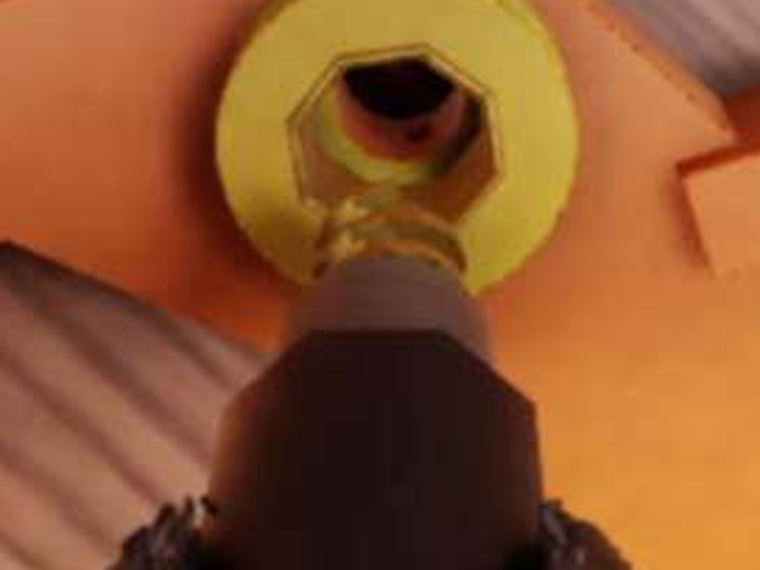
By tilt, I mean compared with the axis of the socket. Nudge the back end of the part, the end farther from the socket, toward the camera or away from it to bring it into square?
Toward the camera

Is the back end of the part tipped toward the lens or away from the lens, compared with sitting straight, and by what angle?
Away from the lens, 7°
